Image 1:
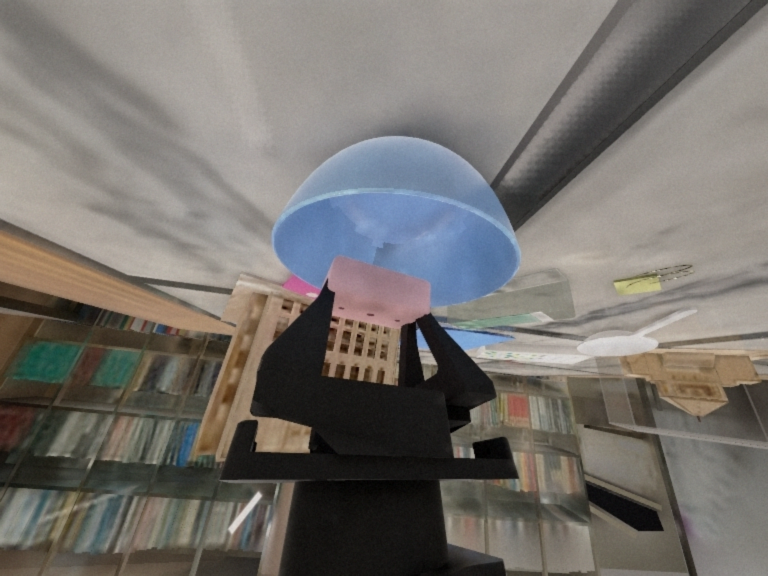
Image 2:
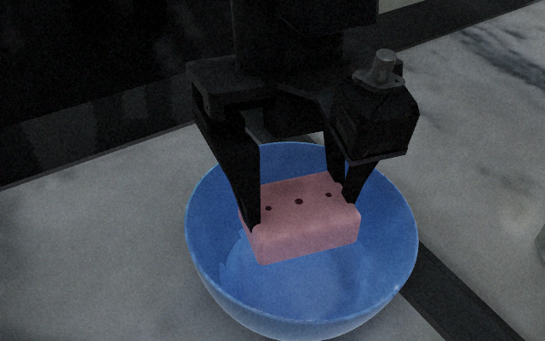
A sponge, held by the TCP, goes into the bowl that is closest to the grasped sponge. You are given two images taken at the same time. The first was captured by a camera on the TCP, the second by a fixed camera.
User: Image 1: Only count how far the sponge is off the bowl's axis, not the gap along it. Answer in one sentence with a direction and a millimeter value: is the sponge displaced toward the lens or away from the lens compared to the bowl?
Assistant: It is displaced 7 mm away from the lens.

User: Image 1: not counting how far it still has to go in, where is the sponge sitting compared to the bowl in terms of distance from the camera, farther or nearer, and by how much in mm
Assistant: farther, 7 mm

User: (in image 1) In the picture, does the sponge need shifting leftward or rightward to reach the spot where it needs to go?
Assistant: It needs shifting rightward.

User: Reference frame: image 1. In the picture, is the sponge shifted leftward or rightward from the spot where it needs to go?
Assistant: It's shifted leftward.

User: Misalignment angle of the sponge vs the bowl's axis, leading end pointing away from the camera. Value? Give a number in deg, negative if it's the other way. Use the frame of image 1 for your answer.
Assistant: 4

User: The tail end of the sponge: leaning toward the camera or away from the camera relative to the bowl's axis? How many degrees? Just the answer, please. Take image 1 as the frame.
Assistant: toward, 4 degrees
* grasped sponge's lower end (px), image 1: (374, 280)
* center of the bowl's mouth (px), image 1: (391, 274)
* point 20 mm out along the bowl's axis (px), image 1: (388, 302)
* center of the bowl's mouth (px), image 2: (301, 218)
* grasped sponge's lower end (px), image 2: (296, 229)
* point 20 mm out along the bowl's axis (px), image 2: (305, 197)
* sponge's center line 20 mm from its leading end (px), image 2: (298, 206)
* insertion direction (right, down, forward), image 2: [-0.07, 0.71, 0.70]
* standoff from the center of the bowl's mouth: 3 mm
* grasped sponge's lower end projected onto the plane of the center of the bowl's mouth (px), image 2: (295, 233)
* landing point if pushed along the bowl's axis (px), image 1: (375, 276)
